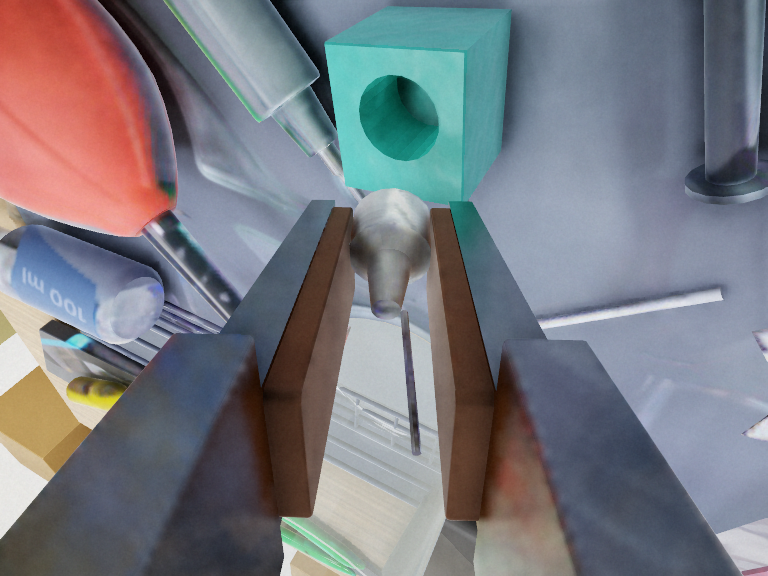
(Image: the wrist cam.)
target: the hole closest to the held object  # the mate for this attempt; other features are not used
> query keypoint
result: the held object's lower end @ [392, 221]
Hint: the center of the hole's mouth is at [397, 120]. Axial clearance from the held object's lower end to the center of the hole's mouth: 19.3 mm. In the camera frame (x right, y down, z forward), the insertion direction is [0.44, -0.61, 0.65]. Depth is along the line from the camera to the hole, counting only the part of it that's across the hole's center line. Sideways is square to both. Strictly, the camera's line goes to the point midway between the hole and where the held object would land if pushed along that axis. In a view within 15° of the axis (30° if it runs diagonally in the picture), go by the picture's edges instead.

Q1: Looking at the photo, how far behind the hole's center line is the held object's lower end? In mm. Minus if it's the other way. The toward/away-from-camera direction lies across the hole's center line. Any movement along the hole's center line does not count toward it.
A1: 1
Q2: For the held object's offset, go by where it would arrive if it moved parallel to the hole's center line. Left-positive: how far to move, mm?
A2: 11 mm
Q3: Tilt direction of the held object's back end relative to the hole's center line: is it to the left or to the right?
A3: Right
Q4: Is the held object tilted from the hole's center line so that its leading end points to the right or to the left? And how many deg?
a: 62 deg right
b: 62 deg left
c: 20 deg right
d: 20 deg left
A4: d
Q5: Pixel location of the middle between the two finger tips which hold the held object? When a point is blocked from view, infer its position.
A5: [391, 249]
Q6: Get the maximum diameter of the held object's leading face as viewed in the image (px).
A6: 78
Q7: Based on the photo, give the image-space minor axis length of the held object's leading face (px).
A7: 62
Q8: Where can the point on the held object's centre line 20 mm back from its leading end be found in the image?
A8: [385, 310]
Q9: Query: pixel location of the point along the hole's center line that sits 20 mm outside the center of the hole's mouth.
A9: [344, 170]
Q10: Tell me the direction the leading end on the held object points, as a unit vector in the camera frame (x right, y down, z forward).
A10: [0.06, -0.71, 0.70]
